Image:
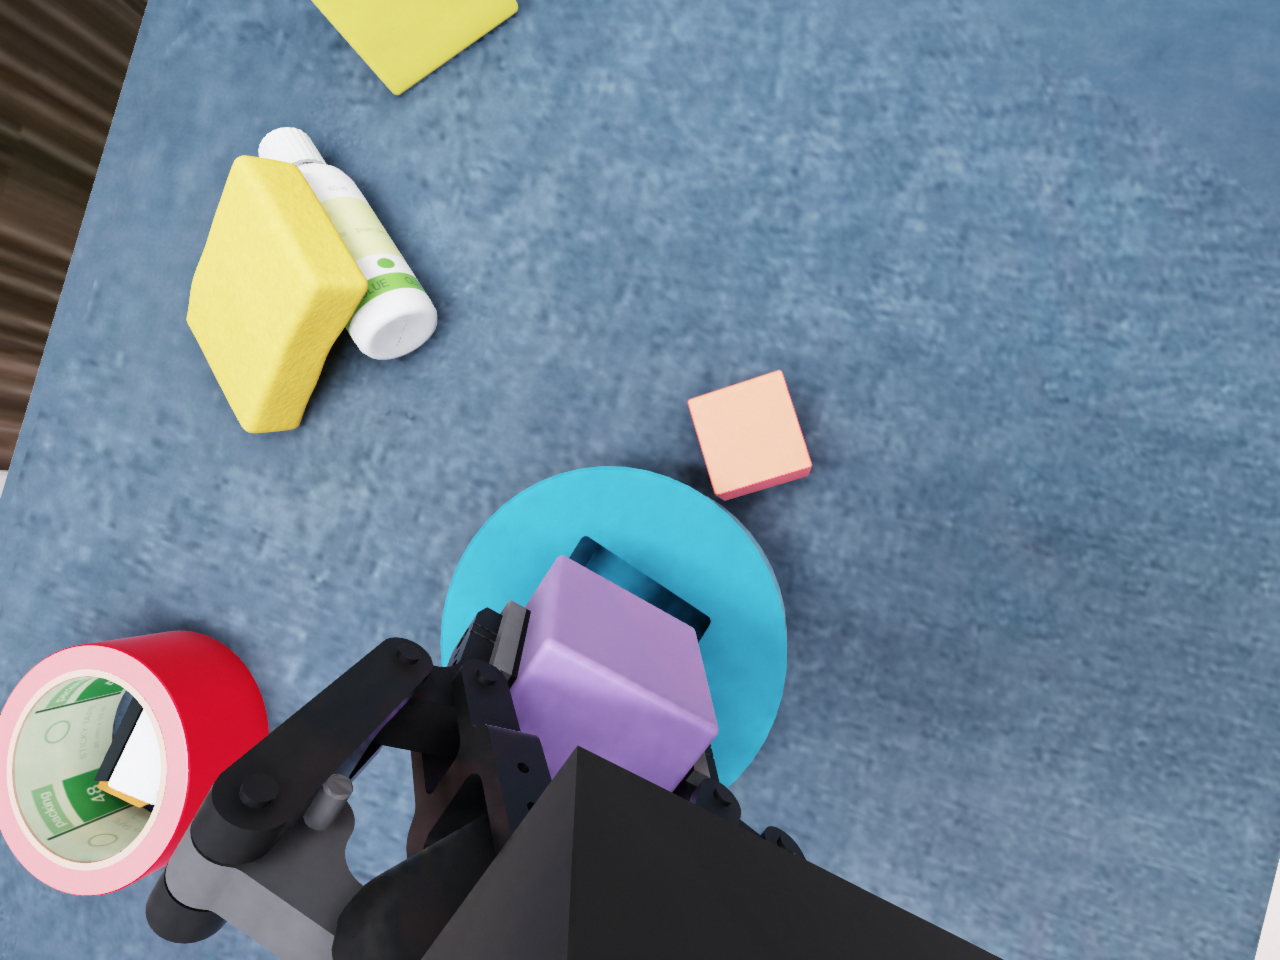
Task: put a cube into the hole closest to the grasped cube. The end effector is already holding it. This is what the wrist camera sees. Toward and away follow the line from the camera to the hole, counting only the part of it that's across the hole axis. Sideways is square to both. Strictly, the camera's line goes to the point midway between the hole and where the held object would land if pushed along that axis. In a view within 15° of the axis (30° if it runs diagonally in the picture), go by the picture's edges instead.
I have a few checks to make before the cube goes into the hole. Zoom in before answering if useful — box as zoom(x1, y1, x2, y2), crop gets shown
zoom(450, 360, 890, 800)
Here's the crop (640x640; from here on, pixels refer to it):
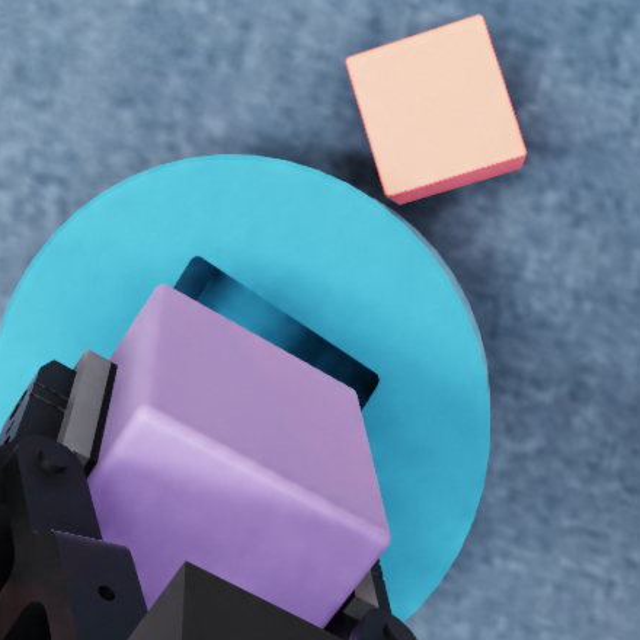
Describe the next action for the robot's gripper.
Swing the cube's tail end 26° up in the image, pivoting on its leading end. Turn it 2° counterclockwise, as seen from its tail end. Then push it straight in.
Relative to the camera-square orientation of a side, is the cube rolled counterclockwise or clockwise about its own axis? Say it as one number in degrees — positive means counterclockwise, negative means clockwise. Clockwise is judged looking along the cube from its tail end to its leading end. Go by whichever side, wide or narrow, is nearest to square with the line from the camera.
-29
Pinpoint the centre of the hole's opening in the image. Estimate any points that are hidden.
(224, 412)
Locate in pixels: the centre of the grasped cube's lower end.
(197, 427)
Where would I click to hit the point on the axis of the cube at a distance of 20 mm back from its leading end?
(194, 481)
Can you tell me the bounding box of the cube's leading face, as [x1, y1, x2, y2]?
[38, 278, 359, 562]
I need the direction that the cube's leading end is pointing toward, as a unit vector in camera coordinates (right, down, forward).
[-0.05, -0.30, 0.95]
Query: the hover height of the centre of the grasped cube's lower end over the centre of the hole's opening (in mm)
27.1
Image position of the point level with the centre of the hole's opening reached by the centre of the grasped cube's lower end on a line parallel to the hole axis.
(228, 409)
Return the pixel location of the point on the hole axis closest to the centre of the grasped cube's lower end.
(193, 431)
